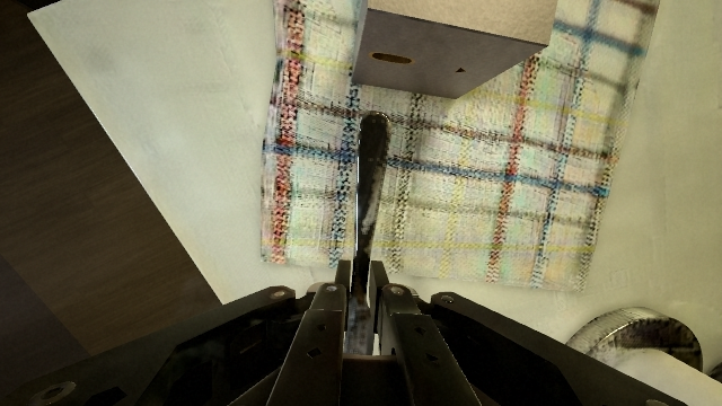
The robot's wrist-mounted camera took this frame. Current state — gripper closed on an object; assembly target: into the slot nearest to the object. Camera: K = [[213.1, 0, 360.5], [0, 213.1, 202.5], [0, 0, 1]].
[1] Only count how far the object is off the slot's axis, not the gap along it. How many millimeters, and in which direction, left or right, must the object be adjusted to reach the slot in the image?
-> 5.1 mm, right

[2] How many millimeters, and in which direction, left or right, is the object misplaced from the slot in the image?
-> 5.1 mm, left

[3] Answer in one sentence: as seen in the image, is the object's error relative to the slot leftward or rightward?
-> Its error is leftward.

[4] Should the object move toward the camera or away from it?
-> toward

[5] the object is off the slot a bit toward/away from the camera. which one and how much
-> away, 4.0 mm

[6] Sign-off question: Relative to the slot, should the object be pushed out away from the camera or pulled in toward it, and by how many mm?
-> In toward the camera, 4.0 mm
